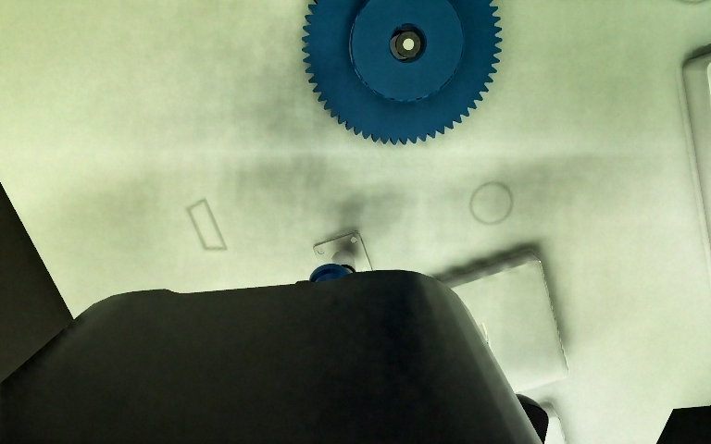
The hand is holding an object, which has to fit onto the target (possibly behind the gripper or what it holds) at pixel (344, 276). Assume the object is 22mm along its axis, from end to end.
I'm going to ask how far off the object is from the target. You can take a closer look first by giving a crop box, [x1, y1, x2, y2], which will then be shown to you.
[280, 200, 380, 300]
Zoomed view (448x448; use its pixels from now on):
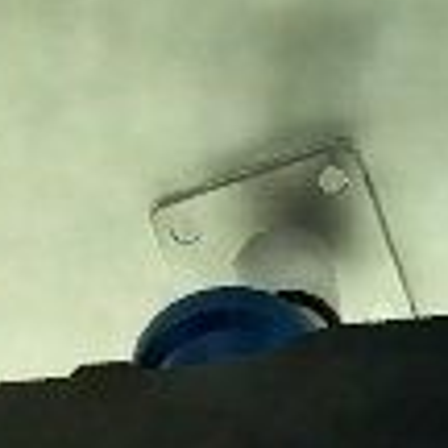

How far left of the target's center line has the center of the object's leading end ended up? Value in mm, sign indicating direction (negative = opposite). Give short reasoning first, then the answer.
Leading end at (231,373), target at (290,345)
Gap along the axis ≈ 4.9 mm
Pushed straight on, it lands at (231,348)
Its miss has a component of 59.0 px left
Scale that way ≈ 13.43 px/mm
Offset = 59.0 / 13.43 = 4.4 mm
Answer: 4.4

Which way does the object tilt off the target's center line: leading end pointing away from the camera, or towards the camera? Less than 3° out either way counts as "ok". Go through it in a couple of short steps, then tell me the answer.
Leading end at (231,373)
10 mm back along its center line: (228,443)
If it were straight, that would be at (231,428)
The difference has a component of 15.7 px away from the camera
At about 13.49 px/mm, that's 15.7 / 13.49 = 1.2 mm
Its tail end leans asin(1.2 / 10) = 7° that way, so its leading end points towards the camera
Answer: Towards

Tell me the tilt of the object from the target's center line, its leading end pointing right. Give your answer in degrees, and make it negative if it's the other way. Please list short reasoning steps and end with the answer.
Leading end at (231,373)
10 mm back along its center line: (228,443)
If it were straight, that would be at (231,428)
The difference has a component of 3.7 px left
At about 14.59 px/mm, that's 3.7 / 14.59 = 0.3 mm
Its tail end leans asin(0.3 / 10) = 2° that way, so its leading end points right
Answer: 2

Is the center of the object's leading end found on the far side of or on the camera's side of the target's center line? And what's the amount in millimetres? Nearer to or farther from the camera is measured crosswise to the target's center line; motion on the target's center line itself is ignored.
0.0 mm
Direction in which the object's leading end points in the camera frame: [-0.03, -0.38, 0.92]
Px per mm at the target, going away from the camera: 12.5
